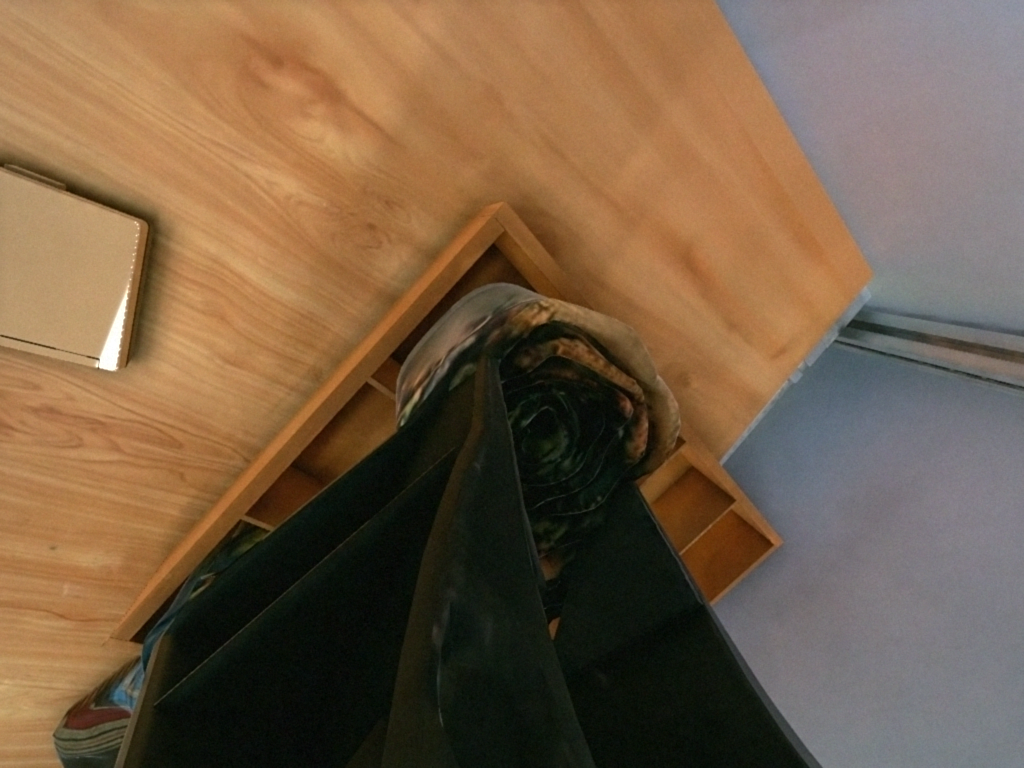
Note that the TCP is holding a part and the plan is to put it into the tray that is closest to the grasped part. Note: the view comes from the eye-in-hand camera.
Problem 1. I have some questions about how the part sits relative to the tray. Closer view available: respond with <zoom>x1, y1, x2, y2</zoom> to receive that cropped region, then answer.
<zoom>220, 70, 710, 560</zoom>
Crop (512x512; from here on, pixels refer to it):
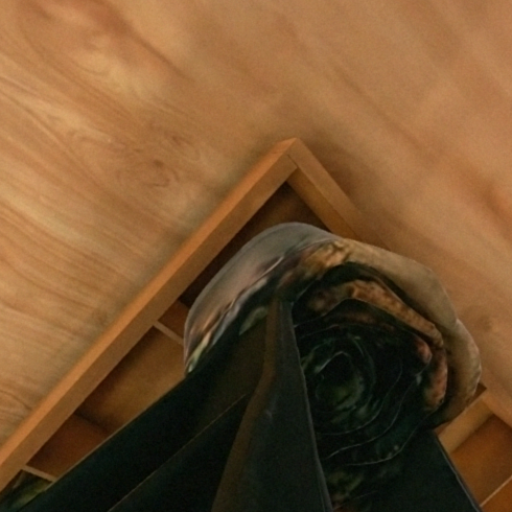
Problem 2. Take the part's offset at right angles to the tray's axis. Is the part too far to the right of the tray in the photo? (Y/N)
N
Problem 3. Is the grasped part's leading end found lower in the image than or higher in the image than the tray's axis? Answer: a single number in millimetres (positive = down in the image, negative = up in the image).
7.3
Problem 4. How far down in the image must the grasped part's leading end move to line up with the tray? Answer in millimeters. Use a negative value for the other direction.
-7.3
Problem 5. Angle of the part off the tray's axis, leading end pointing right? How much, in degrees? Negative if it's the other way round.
-0.2
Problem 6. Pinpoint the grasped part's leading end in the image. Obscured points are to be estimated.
(291, 328)
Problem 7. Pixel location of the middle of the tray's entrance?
(296, 309)
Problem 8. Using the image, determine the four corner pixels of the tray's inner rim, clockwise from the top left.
(297, 165), (412, 300), (295, 418), (155, 320)
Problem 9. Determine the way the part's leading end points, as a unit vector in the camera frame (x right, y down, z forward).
[-0.29, -0.36, 0.89]
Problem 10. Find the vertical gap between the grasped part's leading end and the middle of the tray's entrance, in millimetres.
3.1
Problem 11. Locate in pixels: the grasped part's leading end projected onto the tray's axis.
(298, 311)
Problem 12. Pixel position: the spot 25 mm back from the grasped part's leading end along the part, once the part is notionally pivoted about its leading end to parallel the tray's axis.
(308, 353)
